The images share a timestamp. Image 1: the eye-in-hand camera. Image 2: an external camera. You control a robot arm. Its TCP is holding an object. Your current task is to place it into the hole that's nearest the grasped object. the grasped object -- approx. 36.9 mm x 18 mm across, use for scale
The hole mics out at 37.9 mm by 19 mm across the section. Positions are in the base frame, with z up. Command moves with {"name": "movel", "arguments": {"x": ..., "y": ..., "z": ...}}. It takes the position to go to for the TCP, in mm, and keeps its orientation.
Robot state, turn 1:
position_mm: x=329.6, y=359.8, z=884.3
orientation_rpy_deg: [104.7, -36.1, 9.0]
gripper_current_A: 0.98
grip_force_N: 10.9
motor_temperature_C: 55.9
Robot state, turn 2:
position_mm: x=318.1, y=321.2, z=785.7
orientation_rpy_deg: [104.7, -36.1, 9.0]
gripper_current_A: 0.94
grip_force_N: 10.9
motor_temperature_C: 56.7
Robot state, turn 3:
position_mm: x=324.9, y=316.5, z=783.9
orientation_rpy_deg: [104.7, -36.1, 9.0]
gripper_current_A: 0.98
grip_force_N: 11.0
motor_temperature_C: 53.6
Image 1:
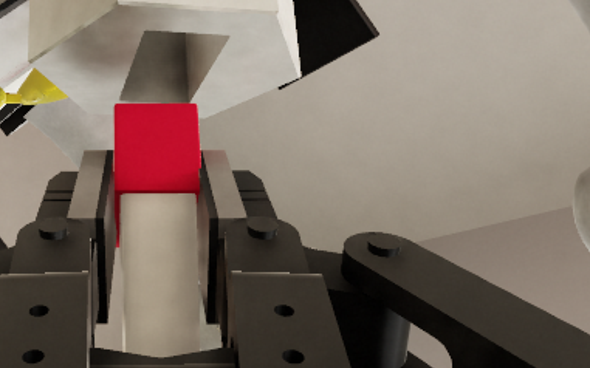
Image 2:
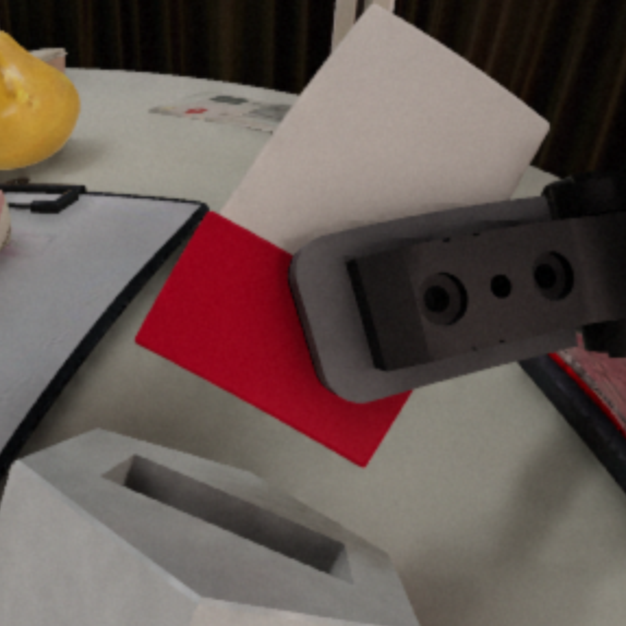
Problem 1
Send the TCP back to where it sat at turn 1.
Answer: {"name": "movel", "arguments": {"x": 329.6, "y": 359.8, "z": 884.3}}
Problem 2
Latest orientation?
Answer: [104.7, -36.1, 9.0]
